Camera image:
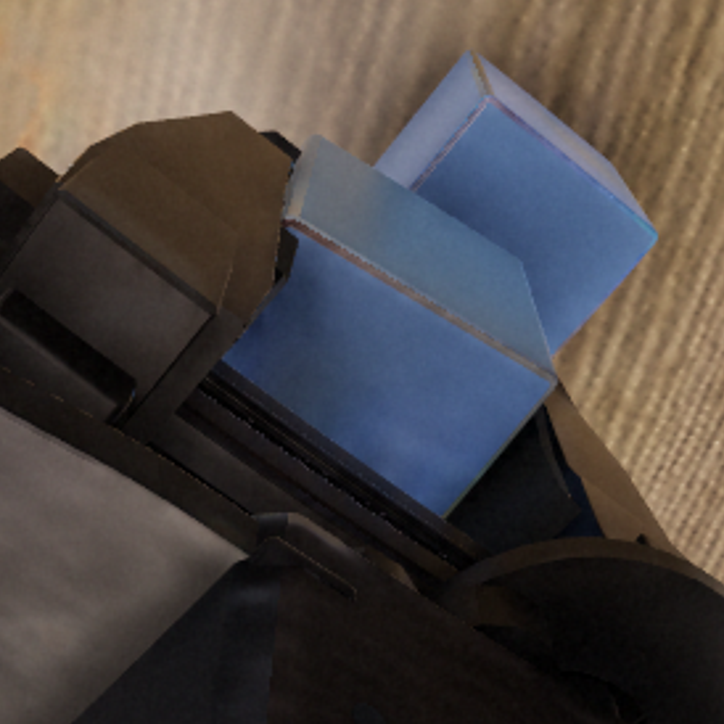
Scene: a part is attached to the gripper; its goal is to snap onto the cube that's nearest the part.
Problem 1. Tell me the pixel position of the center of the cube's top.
(501, 261)
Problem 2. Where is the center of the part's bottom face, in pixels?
(350, 293)
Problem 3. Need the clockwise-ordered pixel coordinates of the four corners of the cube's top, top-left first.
(487, 91), (669, 238), (509, 408), (329, 283)
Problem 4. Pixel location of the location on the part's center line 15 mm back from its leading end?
(344, 350)
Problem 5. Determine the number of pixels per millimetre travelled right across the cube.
8.1
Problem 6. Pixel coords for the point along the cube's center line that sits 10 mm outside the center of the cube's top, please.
(510, 296)
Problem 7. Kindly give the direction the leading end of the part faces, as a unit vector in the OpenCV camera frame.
[0.06, -0.36, 0.93]
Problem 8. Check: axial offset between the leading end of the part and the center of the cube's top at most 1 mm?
no
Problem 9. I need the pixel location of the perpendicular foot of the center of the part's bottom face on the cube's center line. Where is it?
(505, 278)
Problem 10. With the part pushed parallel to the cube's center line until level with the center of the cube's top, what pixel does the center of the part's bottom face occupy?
(351, 275)
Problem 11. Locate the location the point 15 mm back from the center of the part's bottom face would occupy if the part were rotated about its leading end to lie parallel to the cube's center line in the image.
(344, 354)
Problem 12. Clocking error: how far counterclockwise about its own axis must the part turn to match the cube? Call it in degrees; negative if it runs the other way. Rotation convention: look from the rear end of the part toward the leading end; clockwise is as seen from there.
-4.7
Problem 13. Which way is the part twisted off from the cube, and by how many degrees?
Counterclockwise, 4.7°
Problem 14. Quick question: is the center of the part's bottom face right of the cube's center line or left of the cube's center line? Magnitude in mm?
18.4 mm left
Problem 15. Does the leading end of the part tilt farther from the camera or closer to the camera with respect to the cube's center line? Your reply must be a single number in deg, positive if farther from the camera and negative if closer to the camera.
1.9
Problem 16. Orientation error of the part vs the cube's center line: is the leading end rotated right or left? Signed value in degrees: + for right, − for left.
-0.2
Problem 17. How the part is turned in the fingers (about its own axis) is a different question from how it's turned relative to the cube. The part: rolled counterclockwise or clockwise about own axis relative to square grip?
counterclockwise
